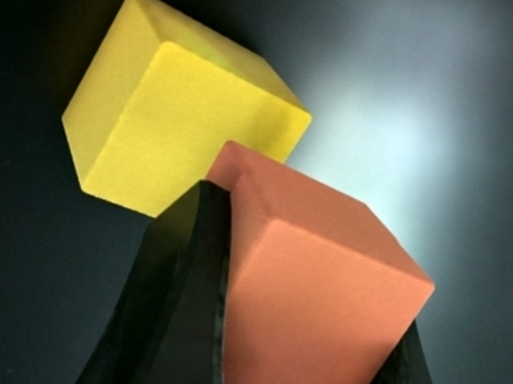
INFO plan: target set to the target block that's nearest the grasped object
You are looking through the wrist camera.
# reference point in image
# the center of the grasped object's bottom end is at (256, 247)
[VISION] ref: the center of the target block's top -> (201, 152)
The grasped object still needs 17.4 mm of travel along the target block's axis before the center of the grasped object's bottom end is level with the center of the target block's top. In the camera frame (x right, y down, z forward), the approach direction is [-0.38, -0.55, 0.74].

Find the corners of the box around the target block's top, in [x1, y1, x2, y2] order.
[76, 35, 316, 246]
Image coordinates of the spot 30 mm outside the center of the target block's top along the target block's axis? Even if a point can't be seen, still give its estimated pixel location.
(245, 232)
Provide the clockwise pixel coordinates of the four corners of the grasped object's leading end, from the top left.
(226, 136), (368, 203), (280, 340), (137, 293)
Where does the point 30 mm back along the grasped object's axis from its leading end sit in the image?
(304, 334)
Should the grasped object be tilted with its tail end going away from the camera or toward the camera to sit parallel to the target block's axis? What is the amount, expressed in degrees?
away, 6°
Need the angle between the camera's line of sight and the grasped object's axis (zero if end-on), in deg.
33°
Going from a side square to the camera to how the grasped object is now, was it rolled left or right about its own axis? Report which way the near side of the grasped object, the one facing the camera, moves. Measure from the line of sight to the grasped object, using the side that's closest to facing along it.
left
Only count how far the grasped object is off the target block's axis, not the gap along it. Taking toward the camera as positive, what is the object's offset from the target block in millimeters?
-14 mm
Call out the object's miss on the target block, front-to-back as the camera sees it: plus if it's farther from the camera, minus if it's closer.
+14 mm
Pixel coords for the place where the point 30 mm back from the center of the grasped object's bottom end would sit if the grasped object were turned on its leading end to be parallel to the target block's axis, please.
(311, 347)
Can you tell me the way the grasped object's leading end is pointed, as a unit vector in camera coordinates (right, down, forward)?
[-0.35, -0.47, 0.81]
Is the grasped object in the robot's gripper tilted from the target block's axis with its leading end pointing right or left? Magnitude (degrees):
0°
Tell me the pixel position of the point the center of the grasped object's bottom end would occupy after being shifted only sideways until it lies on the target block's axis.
(225, 195)
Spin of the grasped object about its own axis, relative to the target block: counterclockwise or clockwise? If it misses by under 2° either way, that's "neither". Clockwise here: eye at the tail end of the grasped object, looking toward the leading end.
neither
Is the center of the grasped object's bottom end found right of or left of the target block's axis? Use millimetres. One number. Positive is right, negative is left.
0
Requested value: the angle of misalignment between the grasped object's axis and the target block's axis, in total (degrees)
6°
